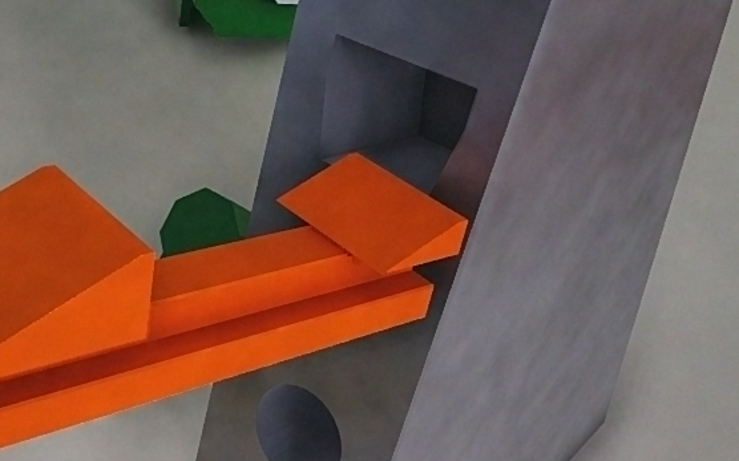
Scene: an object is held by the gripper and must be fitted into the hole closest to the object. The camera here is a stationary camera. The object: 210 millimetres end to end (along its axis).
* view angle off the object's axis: 47°
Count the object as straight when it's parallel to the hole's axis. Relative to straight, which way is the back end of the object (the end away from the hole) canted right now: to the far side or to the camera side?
Far side
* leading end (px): [396, 237]
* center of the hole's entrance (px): [385, 123]
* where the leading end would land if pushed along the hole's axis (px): [413, 231]
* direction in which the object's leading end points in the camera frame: [0.82, -0.23, 0.53]
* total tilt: 13°
